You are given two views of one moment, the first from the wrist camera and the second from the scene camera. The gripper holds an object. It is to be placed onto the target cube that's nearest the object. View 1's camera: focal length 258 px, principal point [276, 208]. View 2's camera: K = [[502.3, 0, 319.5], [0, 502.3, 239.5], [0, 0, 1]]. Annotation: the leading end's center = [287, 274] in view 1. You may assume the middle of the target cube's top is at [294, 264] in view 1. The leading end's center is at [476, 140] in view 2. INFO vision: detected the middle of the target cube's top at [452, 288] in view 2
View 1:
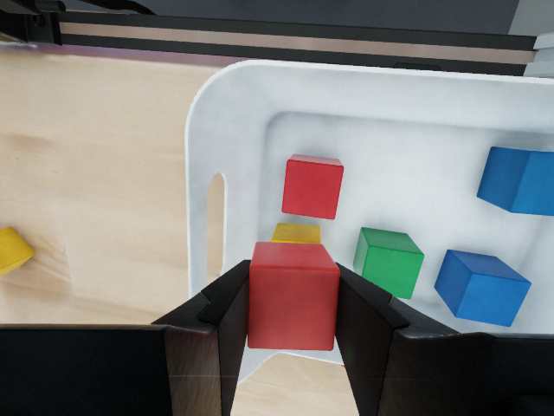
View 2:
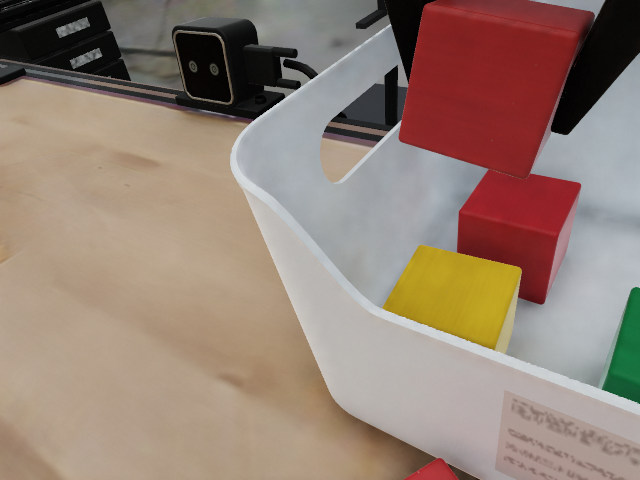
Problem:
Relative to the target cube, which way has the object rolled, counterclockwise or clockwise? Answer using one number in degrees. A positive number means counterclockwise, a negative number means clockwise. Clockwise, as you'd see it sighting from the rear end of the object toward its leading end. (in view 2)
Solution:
-1
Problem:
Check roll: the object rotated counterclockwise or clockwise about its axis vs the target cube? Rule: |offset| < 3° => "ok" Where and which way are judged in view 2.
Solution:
ok
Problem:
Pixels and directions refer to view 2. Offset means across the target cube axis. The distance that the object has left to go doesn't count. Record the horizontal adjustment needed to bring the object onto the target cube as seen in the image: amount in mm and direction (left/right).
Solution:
3.8 mm left
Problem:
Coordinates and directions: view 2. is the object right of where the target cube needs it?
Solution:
yes
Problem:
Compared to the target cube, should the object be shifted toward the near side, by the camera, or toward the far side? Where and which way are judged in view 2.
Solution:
Toward the near side, 15.2 mm.
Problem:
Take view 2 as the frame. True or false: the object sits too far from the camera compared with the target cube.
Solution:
True
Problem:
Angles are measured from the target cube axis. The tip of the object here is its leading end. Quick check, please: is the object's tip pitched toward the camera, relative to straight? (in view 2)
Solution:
Yes
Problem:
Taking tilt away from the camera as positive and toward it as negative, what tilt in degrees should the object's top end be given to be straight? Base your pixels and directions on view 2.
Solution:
-7°
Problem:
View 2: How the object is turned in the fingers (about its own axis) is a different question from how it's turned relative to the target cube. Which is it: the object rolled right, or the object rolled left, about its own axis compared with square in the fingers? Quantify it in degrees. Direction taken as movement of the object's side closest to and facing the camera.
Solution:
Left, 1°
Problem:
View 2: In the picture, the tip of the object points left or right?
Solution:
left
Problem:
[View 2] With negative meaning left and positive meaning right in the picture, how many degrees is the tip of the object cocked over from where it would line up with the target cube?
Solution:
-11°
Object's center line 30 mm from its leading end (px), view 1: [292, 310]
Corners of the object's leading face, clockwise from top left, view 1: [255, 240], [323, 243], [318, 306], [253, 304]
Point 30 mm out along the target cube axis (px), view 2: [456, 196]
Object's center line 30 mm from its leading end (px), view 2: [514, 7]
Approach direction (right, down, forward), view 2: [0.13, 0.77, 0.62]
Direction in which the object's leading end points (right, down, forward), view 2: [-0.09, 0.81, 0.58]
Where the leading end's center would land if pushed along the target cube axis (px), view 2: [468, 252]
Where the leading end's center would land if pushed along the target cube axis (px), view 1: [294, 240]
